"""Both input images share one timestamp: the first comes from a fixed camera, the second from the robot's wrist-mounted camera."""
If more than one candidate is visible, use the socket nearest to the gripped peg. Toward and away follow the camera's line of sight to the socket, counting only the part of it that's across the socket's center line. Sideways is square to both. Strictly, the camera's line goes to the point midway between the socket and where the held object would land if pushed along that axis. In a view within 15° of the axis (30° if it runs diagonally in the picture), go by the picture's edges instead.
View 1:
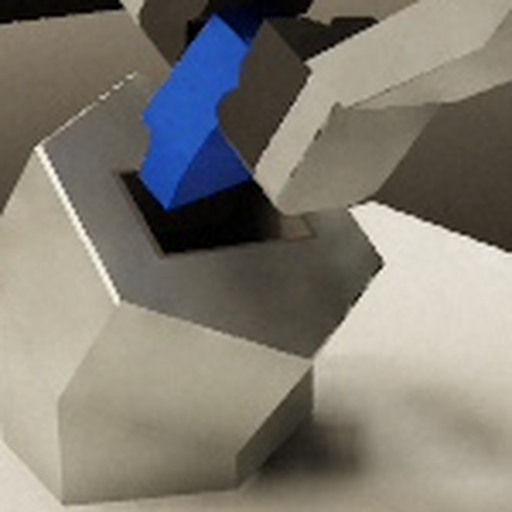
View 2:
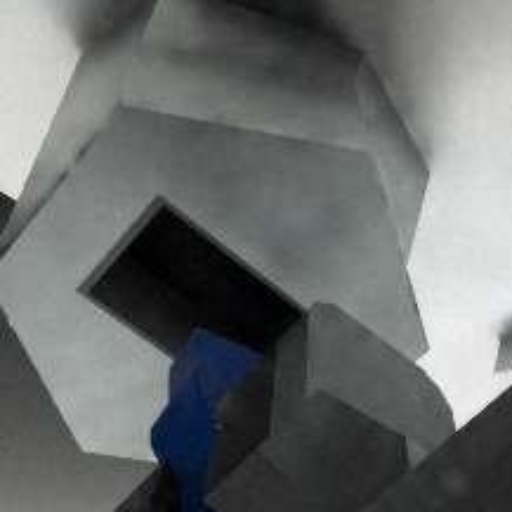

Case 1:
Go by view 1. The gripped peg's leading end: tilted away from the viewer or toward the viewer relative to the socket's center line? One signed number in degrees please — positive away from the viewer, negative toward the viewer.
3
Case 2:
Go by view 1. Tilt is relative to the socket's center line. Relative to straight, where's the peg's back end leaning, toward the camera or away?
It's leaning toward the camera.
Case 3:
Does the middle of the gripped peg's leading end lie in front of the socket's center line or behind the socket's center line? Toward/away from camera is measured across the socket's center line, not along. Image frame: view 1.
in front
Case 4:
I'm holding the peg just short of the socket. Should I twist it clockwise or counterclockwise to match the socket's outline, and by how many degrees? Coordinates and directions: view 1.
Clockwise, 10 degrees.
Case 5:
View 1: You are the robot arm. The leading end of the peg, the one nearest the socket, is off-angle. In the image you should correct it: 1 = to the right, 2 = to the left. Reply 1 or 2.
2
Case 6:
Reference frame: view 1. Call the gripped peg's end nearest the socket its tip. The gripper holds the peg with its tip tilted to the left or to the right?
The tip is tilted to the right.
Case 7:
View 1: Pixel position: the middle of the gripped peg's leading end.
(205, 172)
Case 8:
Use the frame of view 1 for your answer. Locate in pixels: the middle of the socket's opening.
(216, 204)
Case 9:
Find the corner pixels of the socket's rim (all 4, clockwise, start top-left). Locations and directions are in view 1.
(118, 173), (263, 160), (311, 235), (164, 254)
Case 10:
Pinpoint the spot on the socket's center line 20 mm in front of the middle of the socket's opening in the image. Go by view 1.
(282, 104)
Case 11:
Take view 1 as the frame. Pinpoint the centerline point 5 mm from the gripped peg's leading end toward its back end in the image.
(216, 146)
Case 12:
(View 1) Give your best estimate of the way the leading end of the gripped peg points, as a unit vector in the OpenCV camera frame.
[-0.23, 0.70, 0.68]
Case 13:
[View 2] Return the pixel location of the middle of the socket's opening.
(212, 315)
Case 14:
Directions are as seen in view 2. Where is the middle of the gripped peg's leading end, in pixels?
(254, 378)
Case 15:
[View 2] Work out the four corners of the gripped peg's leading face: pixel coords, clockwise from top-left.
(197, 326), (337, 387), (305, 426), (168, 368)
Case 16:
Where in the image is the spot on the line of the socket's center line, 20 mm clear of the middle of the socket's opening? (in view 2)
(206, 413)
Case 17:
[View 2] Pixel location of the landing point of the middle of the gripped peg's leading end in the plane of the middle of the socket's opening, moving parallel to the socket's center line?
(253, 343)
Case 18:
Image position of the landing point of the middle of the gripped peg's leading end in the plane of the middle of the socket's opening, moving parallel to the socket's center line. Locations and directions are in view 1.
(181, 209)
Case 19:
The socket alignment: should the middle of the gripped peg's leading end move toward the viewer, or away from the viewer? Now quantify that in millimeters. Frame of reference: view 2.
toward, 3.7 mm
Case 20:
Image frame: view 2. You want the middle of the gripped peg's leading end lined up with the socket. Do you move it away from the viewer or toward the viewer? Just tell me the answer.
toward
